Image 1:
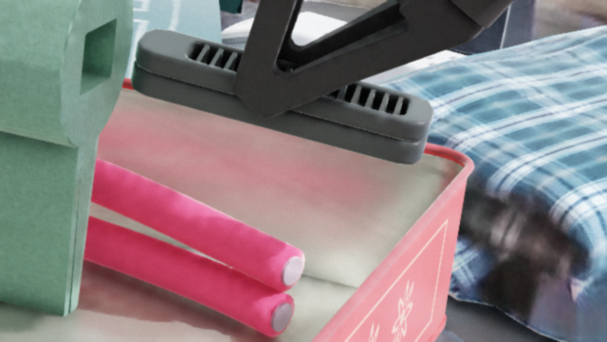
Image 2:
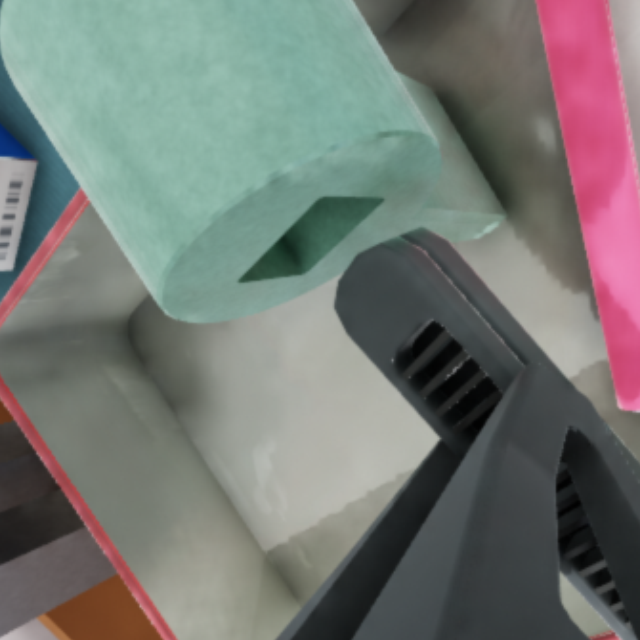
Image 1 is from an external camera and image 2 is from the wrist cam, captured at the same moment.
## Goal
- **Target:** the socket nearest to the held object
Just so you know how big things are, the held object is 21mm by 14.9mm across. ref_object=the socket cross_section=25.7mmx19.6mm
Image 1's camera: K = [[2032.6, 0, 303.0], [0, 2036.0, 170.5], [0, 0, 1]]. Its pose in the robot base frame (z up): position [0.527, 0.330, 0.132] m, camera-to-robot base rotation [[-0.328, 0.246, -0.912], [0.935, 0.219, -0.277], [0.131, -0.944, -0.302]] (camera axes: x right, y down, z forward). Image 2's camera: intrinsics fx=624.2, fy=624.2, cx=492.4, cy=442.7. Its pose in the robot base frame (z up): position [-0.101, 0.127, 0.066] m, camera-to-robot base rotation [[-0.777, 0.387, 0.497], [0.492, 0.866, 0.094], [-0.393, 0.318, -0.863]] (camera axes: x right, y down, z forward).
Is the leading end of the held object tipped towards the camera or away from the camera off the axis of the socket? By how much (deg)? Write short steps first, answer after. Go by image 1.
If it were straight, the held object would be seen about 71° from end-on
It's seen about 80° from end-on
Its back end leans 80 - 71 = 9° away from the camera, so its leading end points towards the camera
Final answer: towards, 9 degrees

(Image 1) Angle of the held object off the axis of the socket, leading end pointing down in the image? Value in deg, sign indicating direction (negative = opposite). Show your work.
Leading end at [136, 57]
50 mm back along its center line: [291, 98]
If it were straight, that would be at [289, 88]
The difference has a component of 9.0 px down in the image
At about 3.26 px/mm, that's 9.0 / 3.26 = 2.8 mm
Its back end leans asin(2.8 / 50) = 3° that way, so its leading end points up in the image
Final answer: -3

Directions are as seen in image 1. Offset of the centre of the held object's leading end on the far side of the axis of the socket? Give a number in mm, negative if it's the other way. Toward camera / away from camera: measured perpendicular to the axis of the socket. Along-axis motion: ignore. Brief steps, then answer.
Image 1: leading end at [136, 57], socket at [98, 56]
Image 2: leading end at [370, 257], socket at [312, 240]
Let g be the gap along the axis, d the offset away from image 1's camera, and s the offset downward in image 1
s ≈ -2.2 mm
In image 1 it looks 11.7 mm out along the axis: 0.94 g + 0.34 d = 11.7
In image 2 it looks 7.2 mm across the axis (right is positive): 0.95 d + 0.31 s = 7.2
Solving: g = 9.4 mm, d = 8.3 mm
Final answer: 8.3

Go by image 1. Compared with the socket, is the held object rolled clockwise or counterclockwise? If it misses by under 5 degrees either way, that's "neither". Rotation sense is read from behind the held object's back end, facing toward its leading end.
counterclockwise

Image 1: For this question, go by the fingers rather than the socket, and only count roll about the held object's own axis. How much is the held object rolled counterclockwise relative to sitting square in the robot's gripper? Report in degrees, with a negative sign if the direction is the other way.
4

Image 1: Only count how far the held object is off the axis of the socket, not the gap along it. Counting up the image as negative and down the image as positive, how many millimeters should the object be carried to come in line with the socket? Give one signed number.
+2.2 mm

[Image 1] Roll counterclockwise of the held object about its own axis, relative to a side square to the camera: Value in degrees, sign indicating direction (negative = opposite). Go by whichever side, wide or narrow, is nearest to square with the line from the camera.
25
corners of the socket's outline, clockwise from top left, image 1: [85, 34], [117, 17], [110, 77], [79, 96]
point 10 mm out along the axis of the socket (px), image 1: [128, 62]
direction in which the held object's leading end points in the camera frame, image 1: [-0.96, -0.26, 0.08]
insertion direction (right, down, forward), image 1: [-0.95, -0.21, 0.24]
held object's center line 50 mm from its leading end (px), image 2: [552, 464]
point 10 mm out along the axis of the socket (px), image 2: [341, 286]
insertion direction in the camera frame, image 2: [-0.53, -0.85, -0.07]
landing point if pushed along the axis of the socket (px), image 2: [342, 211]
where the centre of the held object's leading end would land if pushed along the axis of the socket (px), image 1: [108, 51]

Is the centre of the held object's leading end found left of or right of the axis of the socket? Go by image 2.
right

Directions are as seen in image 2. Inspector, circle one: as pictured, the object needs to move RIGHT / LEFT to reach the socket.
Left
